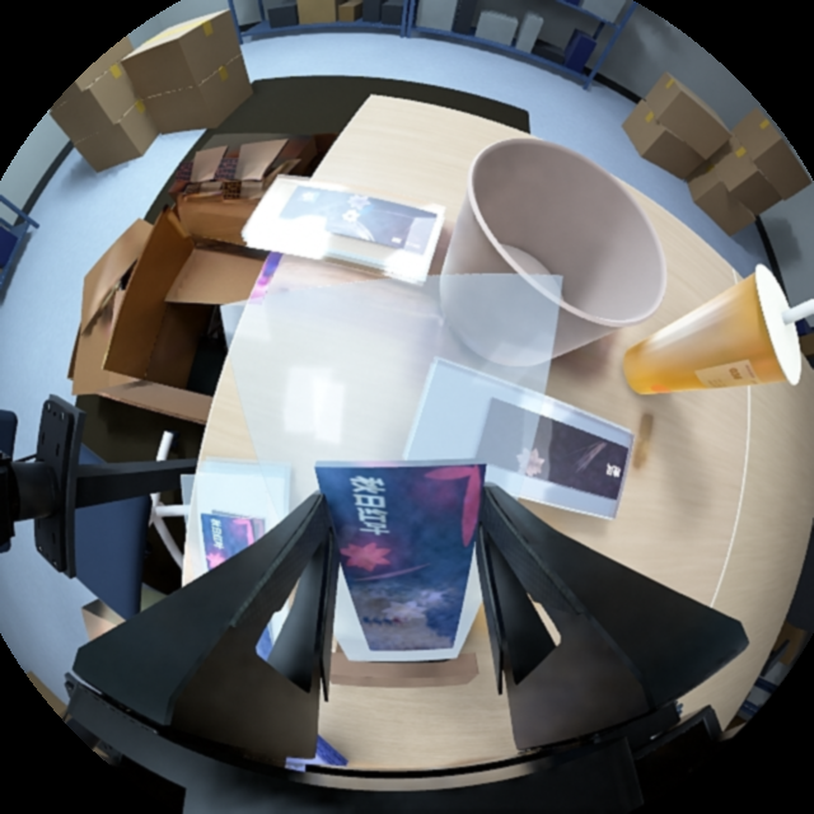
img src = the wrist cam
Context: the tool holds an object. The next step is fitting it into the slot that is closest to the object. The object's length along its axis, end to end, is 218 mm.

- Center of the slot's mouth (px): x=400, y=660
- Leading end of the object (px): x=402, y=661
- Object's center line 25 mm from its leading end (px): x=402, y=649
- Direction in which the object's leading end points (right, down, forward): [0.00, 0.89, 0.45]
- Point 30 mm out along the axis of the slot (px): x=404, y=648
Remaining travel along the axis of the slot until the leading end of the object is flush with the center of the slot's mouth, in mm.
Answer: Unclear at this size: roughly 0 to 24 mm. A closer look would settle it.
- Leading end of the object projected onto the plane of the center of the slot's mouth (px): x=400, y=667
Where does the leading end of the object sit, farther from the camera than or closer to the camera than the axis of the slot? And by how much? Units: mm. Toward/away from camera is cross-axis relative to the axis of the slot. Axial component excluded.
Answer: 5 mm closer
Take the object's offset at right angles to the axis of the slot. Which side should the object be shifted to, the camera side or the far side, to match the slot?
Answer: The far side, 5 mm.
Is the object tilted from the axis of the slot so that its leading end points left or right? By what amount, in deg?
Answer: 6° right
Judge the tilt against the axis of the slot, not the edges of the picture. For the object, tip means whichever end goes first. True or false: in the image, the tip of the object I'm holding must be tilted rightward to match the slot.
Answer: False
